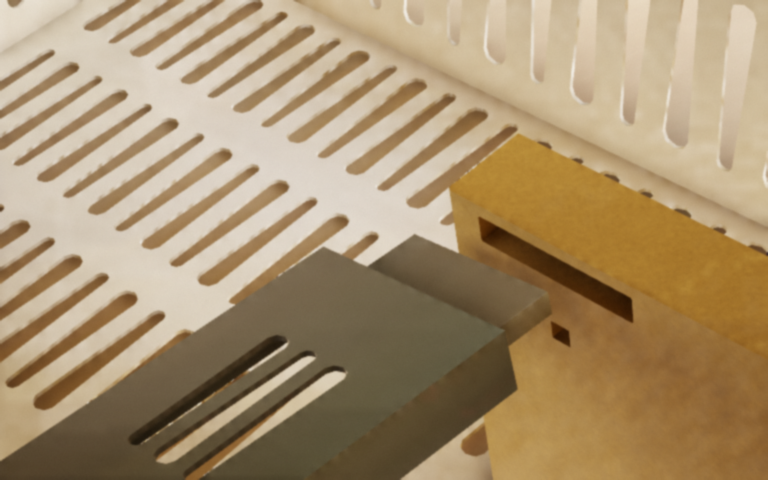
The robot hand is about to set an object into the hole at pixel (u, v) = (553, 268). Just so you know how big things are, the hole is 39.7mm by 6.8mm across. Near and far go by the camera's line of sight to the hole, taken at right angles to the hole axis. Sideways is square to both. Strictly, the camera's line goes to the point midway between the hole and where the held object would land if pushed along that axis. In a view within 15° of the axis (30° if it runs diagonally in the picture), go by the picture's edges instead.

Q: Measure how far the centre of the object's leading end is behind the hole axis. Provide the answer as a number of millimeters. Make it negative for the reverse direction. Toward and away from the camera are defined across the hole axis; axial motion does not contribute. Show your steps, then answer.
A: Leading end at (480, 273), hole at (553, 268)
Gap along the axis ≈ 8.5 mm
Pushed straight in, it lands at (509, 249)
Its miss has a component of 21.9 px away from the viewer
Scale that way ≈ 2.58 px/mm
Offset = 21.9 / 2.58 = 8.5 mm
Answer: 8.5
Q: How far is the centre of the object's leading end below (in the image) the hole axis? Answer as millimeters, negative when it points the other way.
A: -8.5
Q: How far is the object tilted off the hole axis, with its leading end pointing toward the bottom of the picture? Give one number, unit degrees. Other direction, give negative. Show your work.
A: Leading end at (480, 273)
50 mm back along its center line: (290, 408)
If it were straight, that would be at (298, 421)
The difference has a component of 15.3 px toward the top of the picture
At about 5.4 px/mm, that's 15.3 / 5.4 = 2.8 mm
Its back end leans asin(2.8 / 50) = 3° that way, so its leading end points toward the bottom of the picture
Answer: 3
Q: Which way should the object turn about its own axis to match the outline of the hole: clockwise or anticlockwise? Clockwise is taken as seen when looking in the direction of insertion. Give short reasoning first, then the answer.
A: Across its leading end, its midline runs from (478, 261) to (483, 284)
Matched to the hole, that would run from (479, 262) to (481, 283)
So it's rolled about 9° anticlockwise
Answer: clockwise
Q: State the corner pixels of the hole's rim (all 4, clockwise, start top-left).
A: (478, 215), (631, 298), (633, 323), (481, 240)
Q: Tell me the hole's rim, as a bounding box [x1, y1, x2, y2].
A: [478, 215, 633, 323]
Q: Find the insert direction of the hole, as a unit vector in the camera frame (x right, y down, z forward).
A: [0.70, -0.54, 0.46]
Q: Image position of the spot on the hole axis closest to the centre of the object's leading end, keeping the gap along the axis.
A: (524, 292)
